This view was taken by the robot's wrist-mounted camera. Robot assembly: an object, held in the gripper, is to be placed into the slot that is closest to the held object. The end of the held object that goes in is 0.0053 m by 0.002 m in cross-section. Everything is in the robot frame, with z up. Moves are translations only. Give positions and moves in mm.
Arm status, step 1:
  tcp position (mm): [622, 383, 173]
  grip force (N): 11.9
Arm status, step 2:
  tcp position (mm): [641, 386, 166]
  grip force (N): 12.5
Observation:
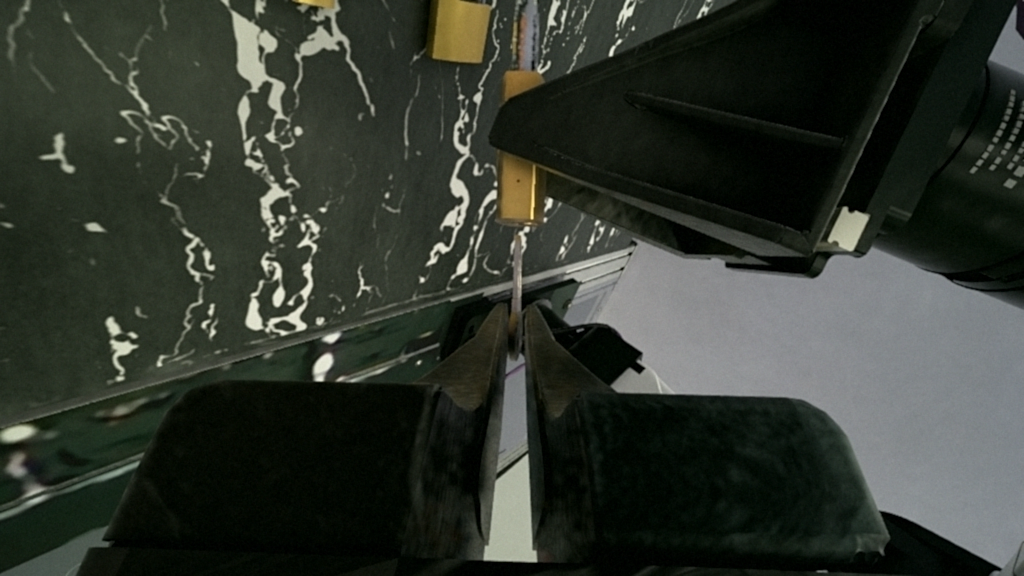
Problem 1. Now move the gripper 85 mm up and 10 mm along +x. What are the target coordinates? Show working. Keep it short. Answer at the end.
Now at [641, 386, 166]
Move by [10, 0, 85]
x: 641 + 10 = 651
y: 386 + 0 = 386
z: 166 + 85 = 251
So: [651, 386, 251]
